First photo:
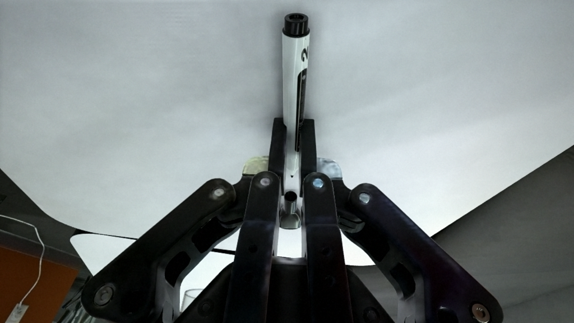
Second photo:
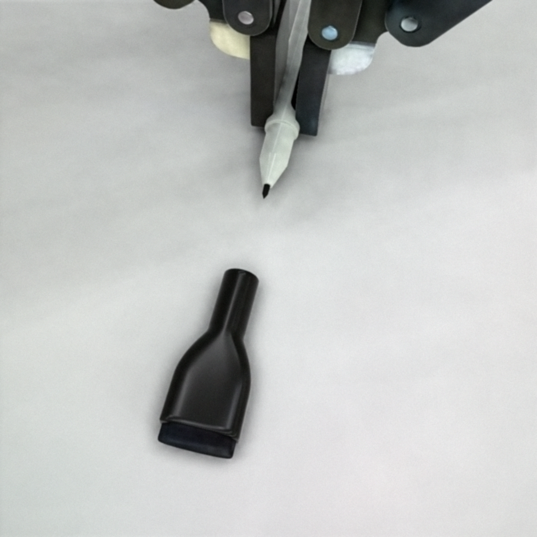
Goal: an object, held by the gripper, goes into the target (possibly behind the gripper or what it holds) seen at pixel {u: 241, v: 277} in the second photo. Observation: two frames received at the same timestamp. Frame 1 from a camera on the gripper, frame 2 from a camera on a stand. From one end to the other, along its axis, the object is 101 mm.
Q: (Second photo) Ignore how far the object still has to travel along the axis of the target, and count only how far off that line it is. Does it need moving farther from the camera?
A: Yes.
